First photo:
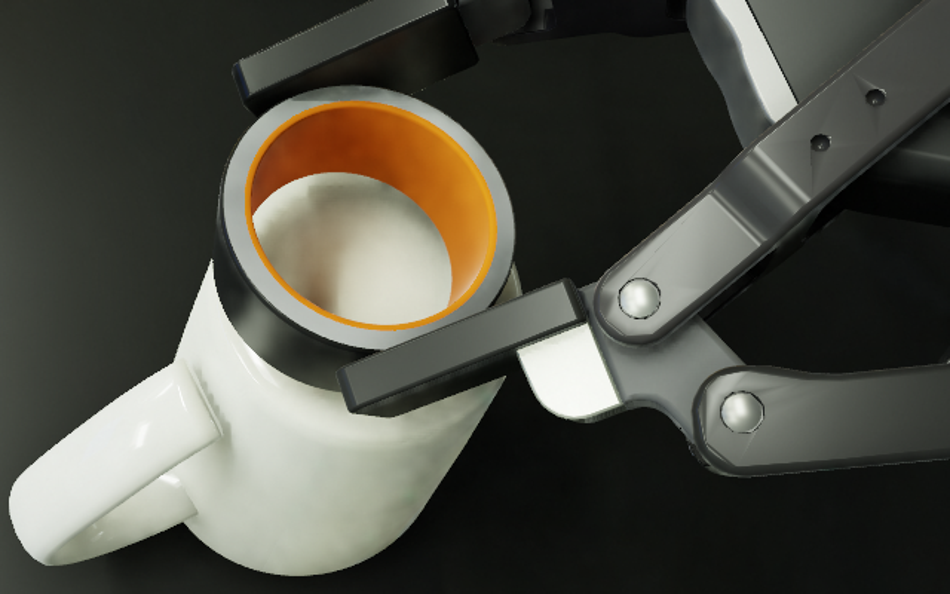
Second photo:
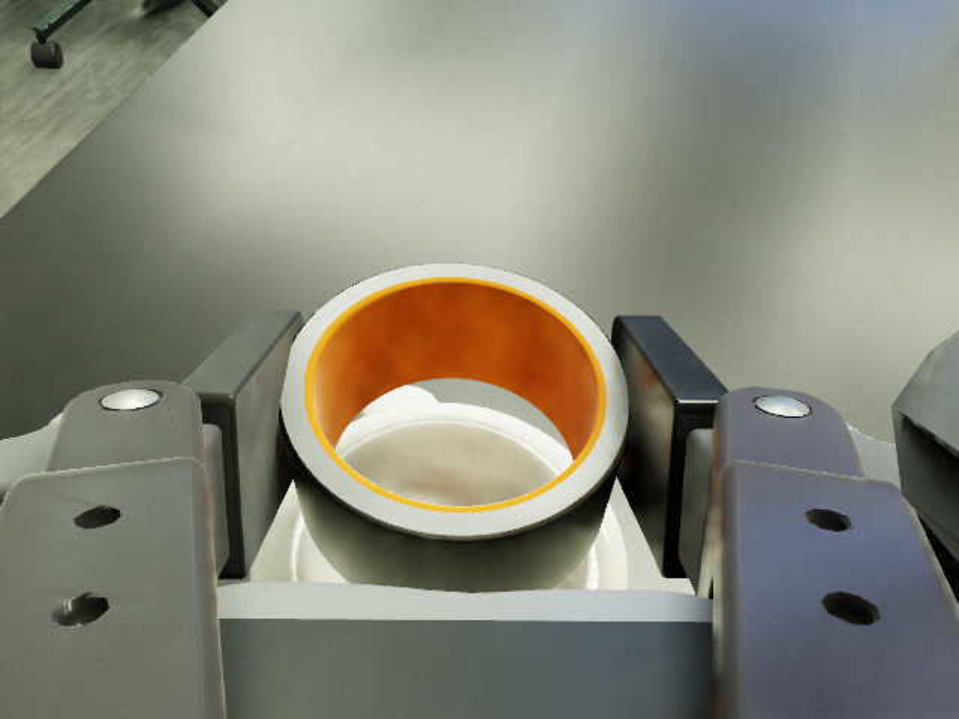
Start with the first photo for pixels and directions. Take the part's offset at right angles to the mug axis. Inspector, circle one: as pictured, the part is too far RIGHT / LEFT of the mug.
Left

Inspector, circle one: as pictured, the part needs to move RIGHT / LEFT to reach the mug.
Right

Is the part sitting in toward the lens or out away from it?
in

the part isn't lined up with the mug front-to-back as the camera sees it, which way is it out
forward, toward the camera

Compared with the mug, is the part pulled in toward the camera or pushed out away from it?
Pulled in
